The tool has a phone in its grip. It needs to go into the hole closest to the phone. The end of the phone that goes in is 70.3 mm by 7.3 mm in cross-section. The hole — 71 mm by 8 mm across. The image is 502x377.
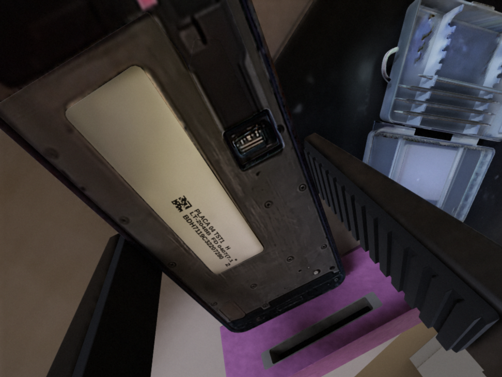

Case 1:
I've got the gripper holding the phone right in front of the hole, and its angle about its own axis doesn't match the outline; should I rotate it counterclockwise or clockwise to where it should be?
Rotate it 2° counterclockwise.

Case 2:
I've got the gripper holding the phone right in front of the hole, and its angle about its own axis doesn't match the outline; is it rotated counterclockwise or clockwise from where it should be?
It's rotated 2° clockwise from where it should be.

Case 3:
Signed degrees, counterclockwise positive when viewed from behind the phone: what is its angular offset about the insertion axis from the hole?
-2

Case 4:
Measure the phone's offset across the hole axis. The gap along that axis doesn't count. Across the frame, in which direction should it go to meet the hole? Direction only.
right

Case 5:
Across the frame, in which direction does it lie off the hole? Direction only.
left

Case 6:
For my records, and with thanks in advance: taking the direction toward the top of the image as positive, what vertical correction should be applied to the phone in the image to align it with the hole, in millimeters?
-7.0 mm

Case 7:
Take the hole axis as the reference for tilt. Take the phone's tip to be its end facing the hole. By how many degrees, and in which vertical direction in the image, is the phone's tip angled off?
9° down

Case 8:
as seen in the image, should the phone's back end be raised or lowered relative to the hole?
it should be lowered.
